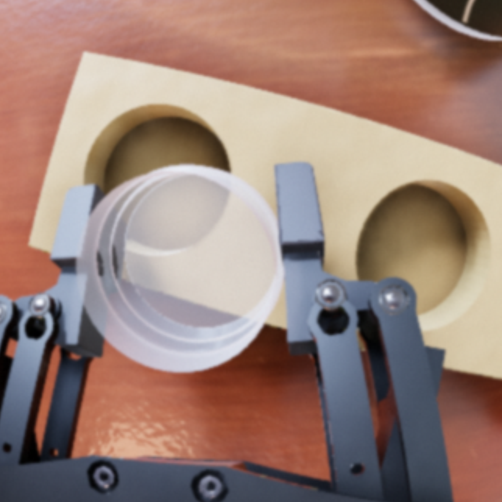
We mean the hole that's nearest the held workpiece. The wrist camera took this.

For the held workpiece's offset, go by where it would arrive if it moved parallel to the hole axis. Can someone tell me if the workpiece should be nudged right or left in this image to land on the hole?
It should be nudged left.

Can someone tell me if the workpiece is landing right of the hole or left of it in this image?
It's landing right of it.

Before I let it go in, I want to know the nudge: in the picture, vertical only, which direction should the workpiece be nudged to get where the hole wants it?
Up

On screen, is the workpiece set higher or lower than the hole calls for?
lower

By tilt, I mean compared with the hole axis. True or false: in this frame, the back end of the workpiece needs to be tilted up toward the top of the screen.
True

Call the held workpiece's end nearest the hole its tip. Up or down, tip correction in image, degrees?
Down 4°

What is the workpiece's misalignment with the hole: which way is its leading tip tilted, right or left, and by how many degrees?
Right, 3 degrees
